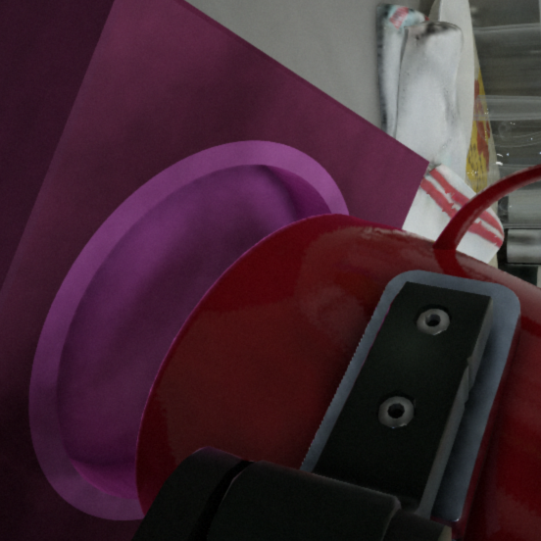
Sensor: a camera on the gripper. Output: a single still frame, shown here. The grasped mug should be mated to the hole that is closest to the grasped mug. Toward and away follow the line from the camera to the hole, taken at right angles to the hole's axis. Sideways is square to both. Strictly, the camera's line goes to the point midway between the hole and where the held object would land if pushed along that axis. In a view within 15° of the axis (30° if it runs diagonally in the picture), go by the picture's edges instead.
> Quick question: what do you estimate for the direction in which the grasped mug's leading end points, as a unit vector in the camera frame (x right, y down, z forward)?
[-0.79, -0.37, 0.48]

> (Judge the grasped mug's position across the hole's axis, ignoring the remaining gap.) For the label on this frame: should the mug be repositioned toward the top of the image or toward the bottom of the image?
Top

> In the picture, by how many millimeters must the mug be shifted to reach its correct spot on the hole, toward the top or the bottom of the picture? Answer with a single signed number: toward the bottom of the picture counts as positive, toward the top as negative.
-1 mm

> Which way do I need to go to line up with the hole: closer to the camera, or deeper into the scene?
Closer to the camera.

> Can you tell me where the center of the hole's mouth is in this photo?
(223, 337)

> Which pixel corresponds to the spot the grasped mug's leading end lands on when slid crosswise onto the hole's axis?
(274, 369)

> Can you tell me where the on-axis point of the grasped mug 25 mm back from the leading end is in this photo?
(364, 431)

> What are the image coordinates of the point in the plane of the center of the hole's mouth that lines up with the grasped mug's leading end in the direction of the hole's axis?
(225, 343)

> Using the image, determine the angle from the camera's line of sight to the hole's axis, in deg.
50.5

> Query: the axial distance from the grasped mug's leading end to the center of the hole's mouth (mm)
17

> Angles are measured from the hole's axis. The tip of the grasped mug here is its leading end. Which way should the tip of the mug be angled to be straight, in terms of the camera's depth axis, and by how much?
Away from the camera, 3.4°

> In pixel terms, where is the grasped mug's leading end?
(275, 375)

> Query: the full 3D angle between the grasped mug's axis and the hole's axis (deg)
3.5
